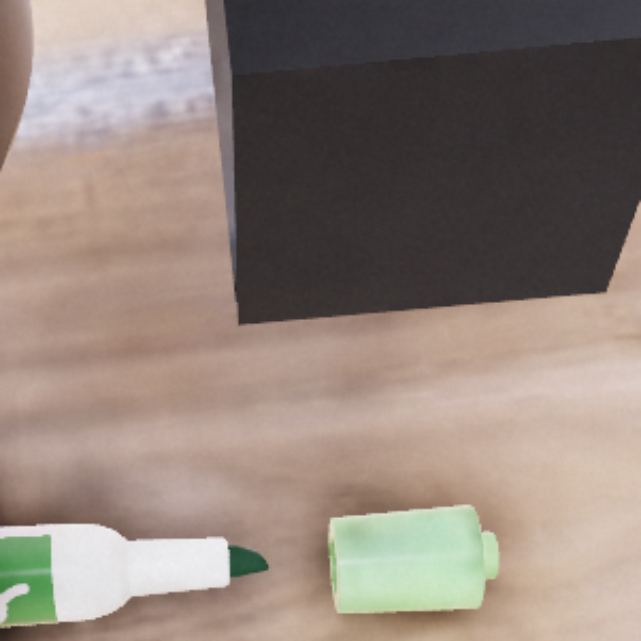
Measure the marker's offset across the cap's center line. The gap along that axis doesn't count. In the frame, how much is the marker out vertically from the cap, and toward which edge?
1 mm, toward the top edge

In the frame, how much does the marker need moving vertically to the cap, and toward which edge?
1 mm, toward the bottom edge
